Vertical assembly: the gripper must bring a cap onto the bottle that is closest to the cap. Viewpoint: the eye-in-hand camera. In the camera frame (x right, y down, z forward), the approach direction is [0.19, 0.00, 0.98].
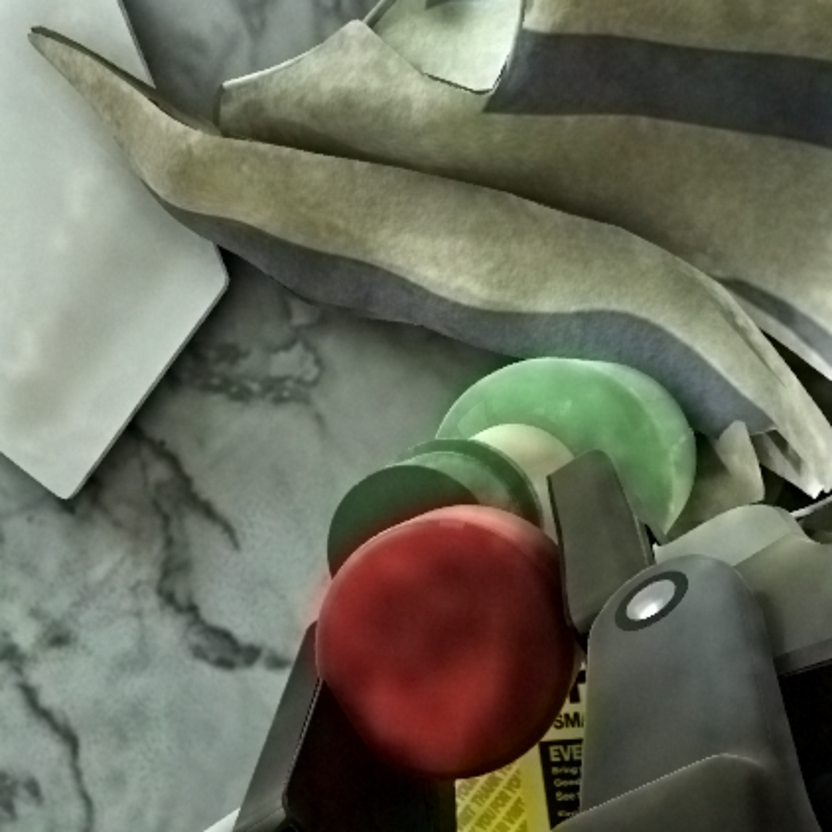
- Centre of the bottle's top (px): (409, 553)
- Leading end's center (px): (469, 621)
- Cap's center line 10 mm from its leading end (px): (447, 645)
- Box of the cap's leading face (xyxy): [356, 505, 587, 738]
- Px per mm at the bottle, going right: 8.2
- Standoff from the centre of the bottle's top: 6 mm
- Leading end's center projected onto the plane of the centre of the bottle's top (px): (481, 608)
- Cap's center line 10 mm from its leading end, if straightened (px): (447, 645)
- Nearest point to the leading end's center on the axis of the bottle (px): (393, 563)

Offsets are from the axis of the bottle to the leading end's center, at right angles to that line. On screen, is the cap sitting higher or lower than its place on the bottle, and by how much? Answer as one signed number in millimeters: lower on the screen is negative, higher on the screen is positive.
-6 mm

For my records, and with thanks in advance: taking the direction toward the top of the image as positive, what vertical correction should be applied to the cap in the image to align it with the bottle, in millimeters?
+6 mm
